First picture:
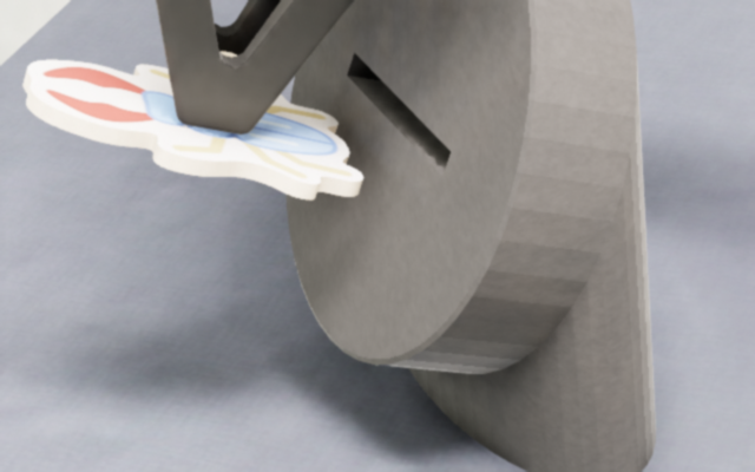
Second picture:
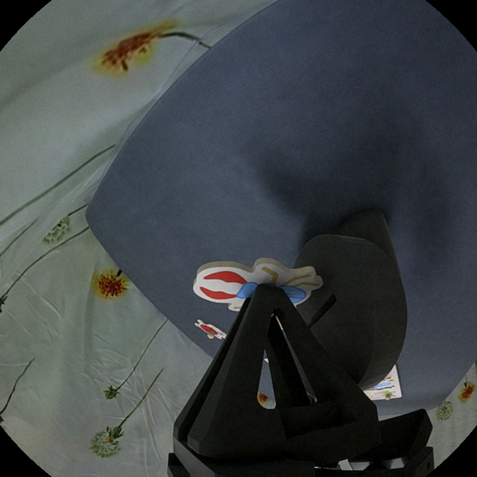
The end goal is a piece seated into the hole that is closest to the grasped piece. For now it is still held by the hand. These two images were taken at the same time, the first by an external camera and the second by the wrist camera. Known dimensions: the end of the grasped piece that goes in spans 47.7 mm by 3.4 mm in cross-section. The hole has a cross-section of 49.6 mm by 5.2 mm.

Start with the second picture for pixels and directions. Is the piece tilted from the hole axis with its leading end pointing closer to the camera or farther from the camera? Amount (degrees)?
Farther, 9 deg
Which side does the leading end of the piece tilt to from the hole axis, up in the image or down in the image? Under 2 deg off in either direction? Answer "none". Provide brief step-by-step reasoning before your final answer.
Leading end at (307, 296)
50 mm back along its center line: (227, 284)
If it were straight, that would be at (223, 295)
The difference has a component of 9.4 px up in the image
At about 1.88 px/mm, that's 9.4 / 1.88 = 5.0 mm
Its rear end leans asin(5.0 / 50) = 6° that way, so its leading end points down in the image
So: Down
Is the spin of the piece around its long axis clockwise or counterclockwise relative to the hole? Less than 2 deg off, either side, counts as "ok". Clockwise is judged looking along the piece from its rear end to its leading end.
ok
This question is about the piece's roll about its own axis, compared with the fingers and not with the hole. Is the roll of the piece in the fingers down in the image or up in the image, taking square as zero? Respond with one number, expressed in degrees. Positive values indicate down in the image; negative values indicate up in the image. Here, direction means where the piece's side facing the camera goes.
0
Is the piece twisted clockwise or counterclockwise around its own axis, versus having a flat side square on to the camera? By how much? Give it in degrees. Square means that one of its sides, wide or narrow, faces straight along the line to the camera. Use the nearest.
Counterclockwise, 35 deg
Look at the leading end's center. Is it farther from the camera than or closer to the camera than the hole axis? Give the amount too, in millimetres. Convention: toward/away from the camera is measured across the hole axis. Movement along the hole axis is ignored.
Farther, 1.5 mm
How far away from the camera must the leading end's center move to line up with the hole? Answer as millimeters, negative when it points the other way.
-1.5
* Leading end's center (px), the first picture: (347, 155)
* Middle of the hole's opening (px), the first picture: (396, 111)
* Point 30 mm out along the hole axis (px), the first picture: (261, 90)
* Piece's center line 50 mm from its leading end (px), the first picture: (107, 104)
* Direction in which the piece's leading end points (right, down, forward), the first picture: [0.93, 0.19, 0.30]
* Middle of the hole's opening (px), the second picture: (314, 318)
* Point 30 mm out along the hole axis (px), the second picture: (267, 321)
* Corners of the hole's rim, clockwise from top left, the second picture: (333, 292), (336, 300), (299, 338), (298, 331)
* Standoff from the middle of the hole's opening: 4.5 mm
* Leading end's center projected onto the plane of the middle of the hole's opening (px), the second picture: (313, 296)
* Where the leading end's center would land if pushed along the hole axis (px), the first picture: (367, 158)
